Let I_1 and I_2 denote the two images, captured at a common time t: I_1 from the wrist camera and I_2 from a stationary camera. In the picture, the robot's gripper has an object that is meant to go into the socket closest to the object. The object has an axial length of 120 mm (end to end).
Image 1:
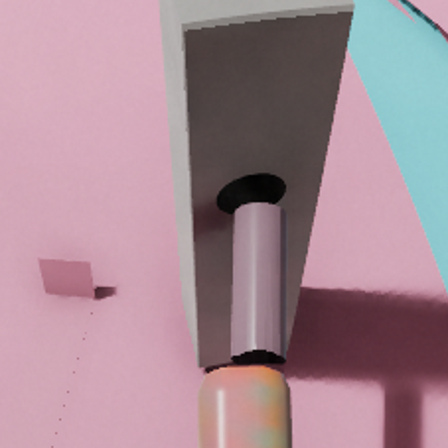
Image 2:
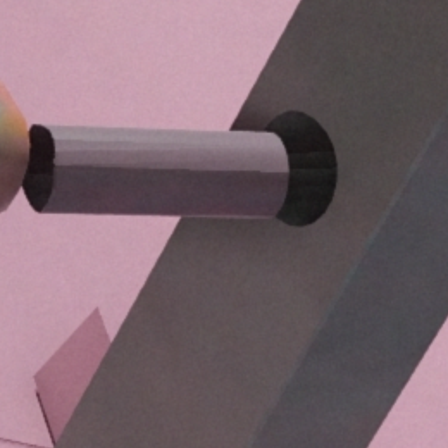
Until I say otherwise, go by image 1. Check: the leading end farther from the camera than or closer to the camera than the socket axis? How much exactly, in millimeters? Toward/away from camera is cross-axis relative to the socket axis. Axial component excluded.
0 mm

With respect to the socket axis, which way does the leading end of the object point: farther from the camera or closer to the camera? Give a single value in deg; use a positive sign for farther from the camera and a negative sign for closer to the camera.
-4.9

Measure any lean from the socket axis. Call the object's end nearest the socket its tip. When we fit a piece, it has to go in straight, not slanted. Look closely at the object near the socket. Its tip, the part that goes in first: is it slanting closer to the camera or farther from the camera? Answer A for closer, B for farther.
A

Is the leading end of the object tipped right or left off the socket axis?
Right

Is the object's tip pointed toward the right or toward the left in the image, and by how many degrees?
Toward the right, 13.4°
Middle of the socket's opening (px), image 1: (251, 194)
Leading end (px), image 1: (260, 213)
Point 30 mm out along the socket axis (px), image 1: (297, 348)
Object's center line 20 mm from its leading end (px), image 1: (263, 324)
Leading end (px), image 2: (269, 175)
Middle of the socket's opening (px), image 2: (295, 168)
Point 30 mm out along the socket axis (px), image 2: (74, 178)
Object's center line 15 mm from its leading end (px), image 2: (139, 174)
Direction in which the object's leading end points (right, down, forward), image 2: [0.86, -0.02, 0.50]
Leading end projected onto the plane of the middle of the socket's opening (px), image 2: (297, 174)
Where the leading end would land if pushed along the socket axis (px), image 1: (254, 195)
